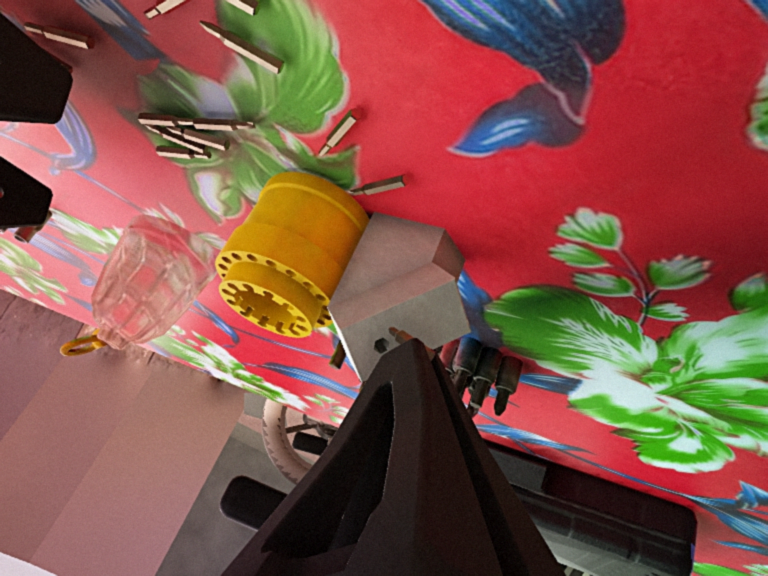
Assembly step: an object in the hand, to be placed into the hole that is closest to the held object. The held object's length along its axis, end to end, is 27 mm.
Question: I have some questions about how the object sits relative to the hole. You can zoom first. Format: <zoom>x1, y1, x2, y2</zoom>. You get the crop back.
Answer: <zoom>350, 260, 450, 360</zoom>
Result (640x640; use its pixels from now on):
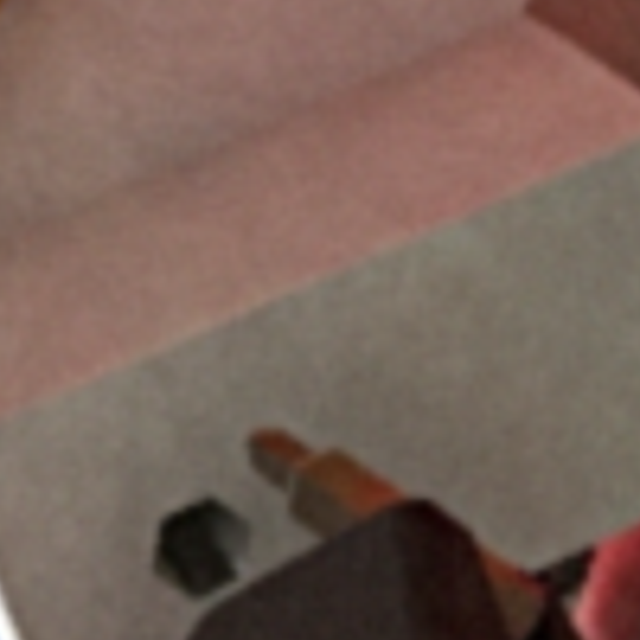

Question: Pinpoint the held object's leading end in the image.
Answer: (254, 440)

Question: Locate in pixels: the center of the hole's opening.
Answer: (202, 548)

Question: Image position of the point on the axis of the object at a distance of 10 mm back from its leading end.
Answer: (338, 500)

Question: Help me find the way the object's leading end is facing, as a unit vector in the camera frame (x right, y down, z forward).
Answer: [-0.39, -0.21, 0.90]

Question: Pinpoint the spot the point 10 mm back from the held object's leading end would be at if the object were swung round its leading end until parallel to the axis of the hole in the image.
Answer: (317, 518)

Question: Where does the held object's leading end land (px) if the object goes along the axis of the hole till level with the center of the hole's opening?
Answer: (227, 406)

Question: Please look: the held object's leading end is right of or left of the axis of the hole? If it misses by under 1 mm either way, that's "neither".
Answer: Right

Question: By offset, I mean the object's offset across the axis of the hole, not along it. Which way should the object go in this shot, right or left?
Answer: It should go left.

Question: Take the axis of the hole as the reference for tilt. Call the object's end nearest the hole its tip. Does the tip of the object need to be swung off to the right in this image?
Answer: Yes.

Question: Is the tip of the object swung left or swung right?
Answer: It's swung left.

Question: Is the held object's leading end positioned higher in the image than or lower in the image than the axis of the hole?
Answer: Higher

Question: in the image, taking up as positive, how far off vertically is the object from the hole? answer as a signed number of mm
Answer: +7.7 mm

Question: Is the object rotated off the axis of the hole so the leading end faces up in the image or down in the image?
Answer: Down

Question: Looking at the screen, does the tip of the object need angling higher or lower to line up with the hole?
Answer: Higher
